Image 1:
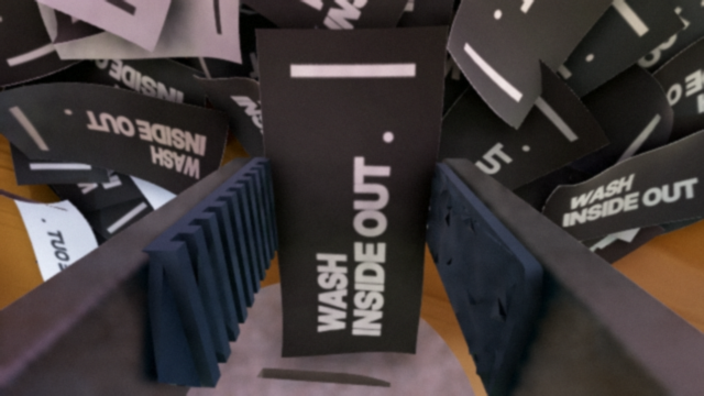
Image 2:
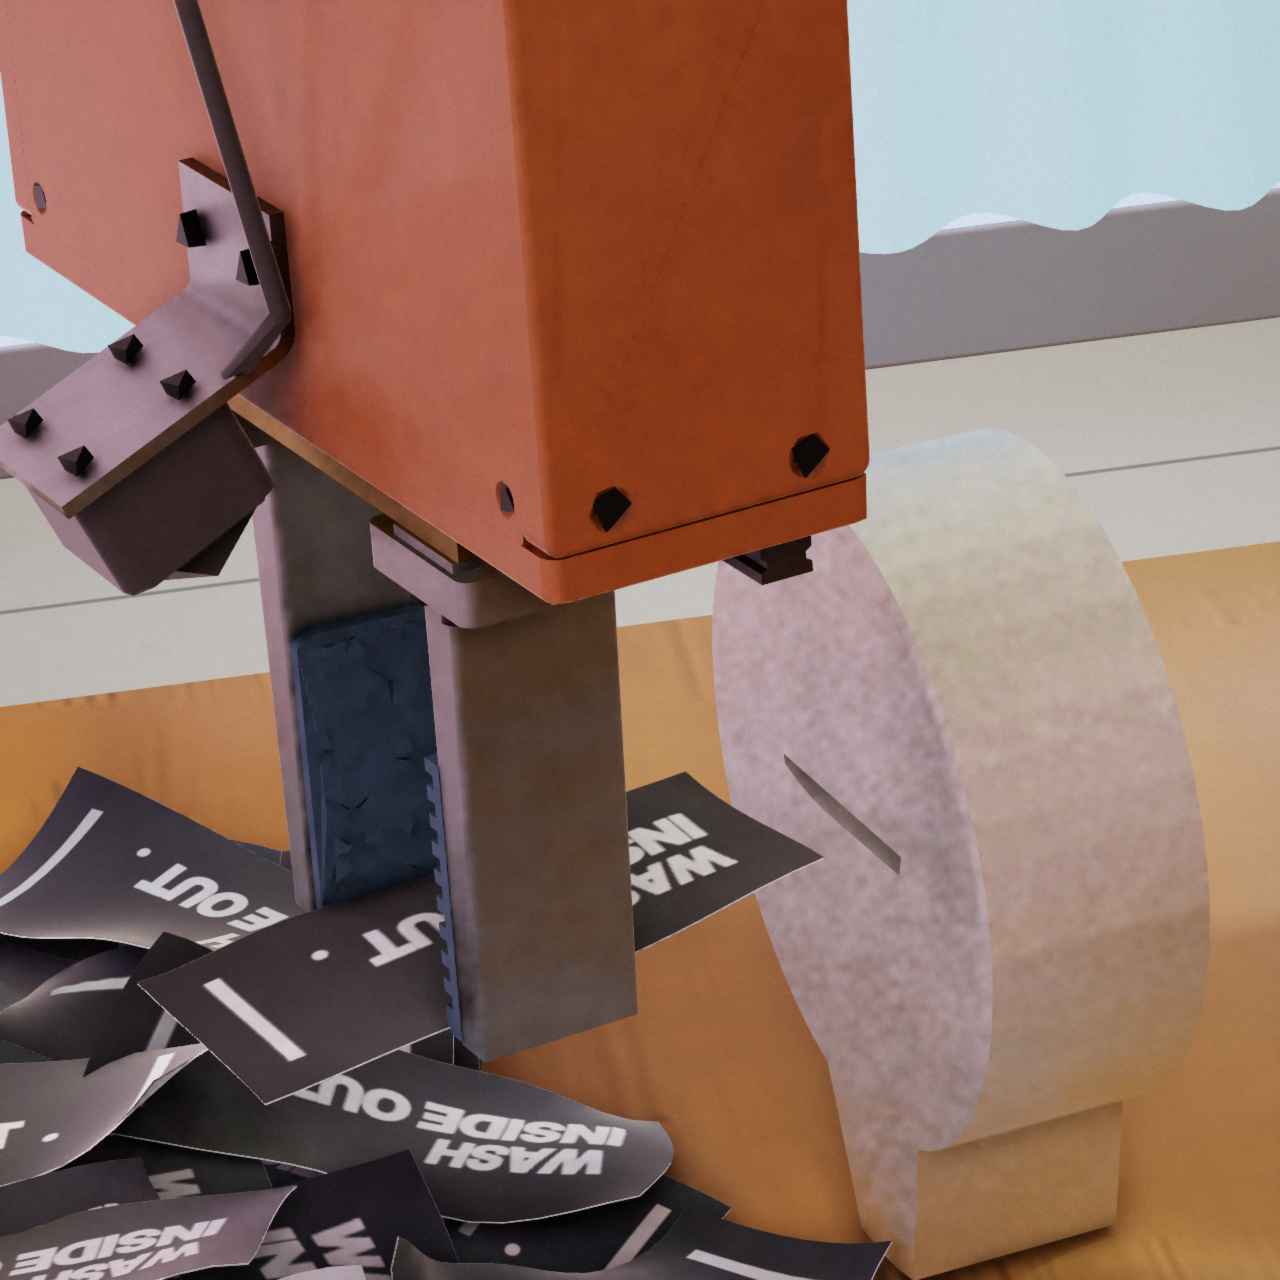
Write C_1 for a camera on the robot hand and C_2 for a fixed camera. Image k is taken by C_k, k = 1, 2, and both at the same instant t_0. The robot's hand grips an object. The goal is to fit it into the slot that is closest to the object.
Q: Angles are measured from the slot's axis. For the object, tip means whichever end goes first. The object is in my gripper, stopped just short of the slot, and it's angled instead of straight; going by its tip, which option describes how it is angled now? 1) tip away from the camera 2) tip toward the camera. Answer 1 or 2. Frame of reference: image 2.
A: 1
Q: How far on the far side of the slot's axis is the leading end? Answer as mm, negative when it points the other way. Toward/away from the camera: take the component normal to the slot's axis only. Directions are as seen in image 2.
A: +6
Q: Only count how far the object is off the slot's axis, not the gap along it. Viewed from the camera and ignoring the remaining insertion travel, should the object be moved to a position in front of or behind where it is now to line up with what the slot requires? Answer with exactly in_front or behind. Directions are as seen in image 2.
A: in_front
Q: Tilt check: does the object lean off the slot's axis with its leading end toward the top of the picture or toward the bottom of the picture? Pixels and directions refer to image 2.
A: Up
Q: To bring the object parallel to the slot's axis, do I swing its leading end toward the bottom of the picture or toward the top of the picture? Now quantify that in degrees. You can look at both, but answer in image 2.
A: Down, 7.4°
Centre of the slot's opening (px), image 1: [325, 377]
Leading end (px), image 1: [349, 355]
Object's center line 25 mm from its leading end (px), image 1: [349, 283]
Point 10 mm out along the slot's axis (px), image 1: [328, 354]
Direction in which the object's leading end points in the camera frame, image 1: [0.00, 0.95, 0.31]
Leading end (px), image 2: [759, 817]
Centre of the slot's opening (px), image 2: [841, 815]
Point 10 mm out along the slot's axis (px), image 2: [775, 832]
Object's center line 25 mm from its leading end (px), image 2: [603, 880]
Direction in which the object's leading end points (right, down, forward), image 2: [0.86, -0.33, 0.38]
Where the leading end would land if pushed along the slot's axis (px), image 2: [824, 801]
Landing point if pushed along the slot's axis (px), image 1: [344, 378]
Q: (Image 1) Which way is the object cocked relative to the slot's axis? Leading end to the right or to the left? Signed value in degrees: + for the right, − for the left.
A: +8.0
